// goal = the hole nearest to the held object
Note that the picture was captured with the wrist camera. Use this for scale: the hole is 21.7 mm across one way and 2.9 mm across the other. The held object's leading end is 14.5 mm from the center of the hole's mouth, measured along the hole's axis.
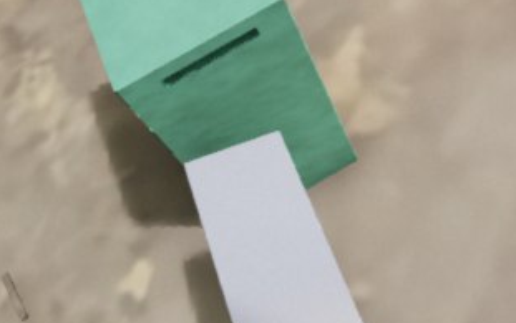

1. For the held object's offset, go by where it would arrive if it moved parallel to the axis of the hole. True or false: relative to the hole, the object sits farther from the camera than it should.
True
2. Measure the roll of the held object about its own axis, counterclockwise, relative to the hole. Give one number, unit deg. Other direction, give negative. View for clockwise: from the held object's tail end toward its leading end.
-13
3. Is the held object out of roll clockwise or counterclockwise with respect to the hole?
Clockwise
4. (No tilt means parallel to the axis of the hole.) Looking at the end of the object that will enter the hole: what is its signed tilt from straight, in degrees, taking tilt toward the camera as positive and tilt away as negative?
-2°
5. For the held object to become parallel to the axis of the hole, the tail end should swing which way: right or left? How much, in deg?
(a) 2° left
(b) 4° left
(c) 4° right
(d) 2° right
c
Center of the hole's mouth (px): (210, 58)
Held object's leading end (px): (232, 148)
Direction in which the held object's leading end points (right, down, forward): [-0.34, -0.68, 0.65]
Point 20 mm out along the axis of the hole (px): (249, 134)
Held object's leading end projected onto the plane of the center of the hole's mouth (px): (206, 95)
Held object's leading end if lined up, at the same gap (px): (237, 111)
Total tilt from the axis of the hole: 5°
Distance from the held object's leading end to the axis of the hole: 1.1 cm
